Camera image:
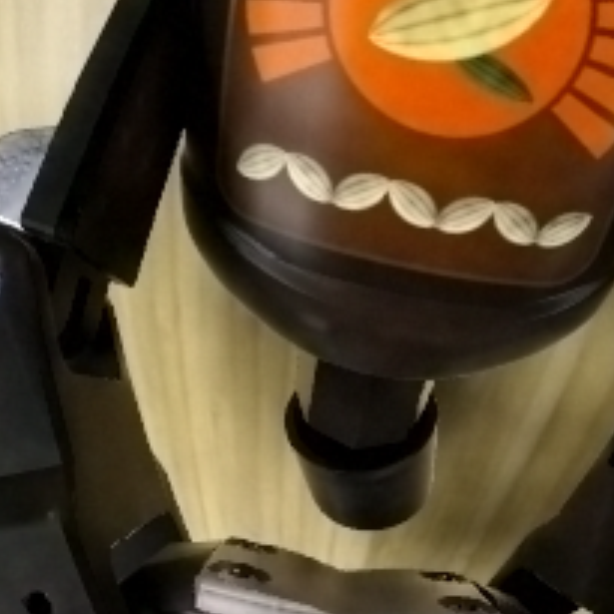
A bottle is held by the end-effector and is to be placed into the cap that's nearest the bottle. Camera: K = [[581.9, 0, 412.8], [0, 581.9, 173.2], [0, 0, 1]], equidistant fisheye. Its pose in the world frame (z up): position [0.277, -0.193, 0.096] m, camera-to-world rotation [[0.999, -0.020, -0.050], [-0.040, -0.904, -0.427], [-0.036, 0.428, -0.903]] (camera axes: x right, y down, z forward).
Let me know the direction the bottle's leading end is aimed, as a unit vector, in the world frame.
[-0.25, -0.97, -0.04]
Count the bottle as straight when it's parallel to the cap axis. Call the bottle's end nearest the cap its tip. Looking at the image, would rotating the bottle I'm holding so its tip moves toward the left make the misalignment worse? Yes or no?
Yes
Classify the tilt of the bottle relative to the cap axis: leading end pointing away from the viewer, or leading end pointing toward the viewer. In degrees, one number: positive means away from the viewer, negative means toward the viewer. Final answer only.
+5.3
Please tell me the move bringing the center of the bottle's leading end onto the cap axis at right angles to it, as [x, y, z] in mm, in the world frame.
[-0.4, 0.0, 0.0]
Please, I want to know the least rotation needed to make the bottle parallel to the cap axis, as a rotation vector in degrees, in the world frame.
[-2, 0, 15]
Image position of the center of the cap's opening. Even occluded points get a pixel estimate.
[360, 411]
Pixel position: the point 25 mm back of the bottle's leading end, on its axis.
[382, 305]
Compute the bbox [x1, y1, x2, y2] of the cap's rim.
[293, 365, 427, 464]
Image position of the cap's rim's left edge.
[292, 418]
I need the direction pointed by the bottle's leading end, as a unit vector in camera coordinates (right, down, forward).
[-0.21, 0.86, 0.46]
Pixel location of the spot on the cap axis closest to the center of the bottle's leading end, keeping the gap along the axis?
[358, 396]
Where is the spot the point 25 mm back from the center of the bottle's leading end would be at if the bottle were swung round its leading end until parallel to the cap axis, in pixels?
[346, 298]
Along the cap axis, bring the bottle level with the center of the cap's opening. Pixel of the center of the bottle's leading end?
[362, 410]
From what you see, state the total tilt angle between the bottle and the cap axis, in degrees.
14.8
